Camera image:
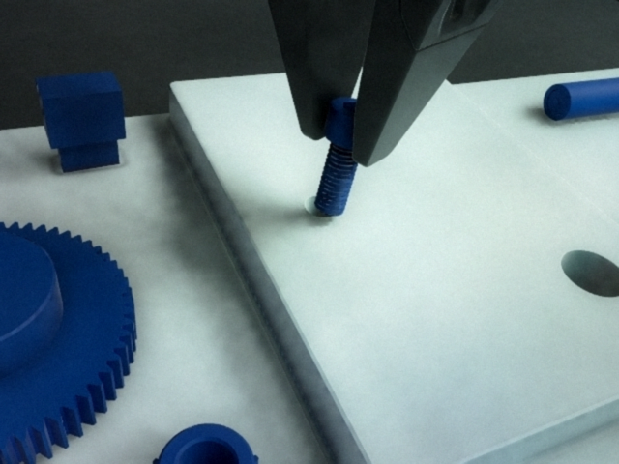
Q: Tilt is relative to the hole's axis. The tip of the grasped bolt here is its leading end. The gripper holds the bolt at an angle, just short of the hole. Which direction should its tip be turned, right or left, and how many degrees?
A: Right, 4 degrees

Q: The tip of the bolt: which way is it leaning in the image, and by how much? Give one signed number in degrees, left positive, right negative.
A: 4°

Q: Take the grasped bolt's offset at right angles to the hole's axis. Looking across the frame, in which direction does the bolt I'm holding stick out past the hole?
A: To the right.

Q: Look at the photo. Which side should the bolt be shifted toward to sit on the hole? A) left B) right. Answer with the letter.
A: A

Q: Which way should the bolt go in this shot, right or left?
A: It should go left.

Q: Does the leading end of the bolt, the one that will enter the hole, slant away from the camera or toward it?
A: toward

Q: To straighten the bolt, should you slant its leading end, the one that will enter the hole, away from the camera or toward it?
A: away

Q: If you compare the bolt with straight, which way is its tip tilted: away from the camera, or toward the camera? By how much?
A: Toward the camera, 7 degrees

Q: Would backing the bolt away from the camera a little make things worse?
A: No

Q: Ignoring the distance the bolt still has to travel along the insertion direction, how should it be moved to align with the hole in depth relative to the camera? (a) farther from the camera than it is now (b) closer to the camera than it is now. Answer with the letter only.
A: a

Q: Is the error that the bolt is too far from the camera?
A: No
